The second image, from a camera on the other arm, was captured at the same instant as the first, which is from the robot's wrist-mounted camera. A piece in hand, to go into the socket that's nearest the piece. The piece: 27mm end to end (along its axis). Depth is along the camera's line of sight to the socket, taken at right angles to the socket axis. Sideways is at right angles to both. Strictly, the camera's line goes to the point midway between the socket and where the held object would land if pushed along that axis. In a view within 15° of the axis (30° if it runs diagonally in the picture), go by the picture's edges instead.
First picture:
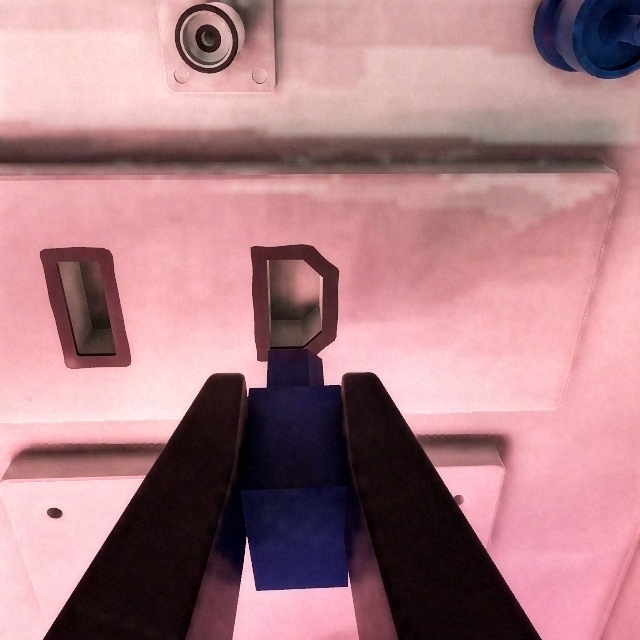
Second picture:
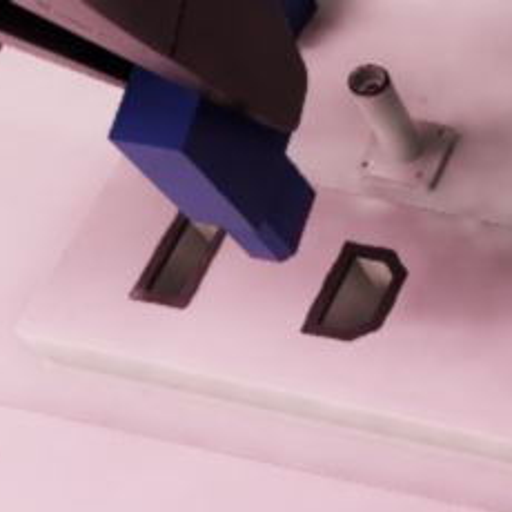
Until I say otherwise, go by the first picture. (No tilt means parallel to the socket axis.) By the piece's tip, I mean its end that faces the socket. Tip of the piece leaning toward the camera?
Yes
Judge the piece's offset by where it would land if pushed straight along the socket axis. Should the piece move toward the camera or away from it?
toward
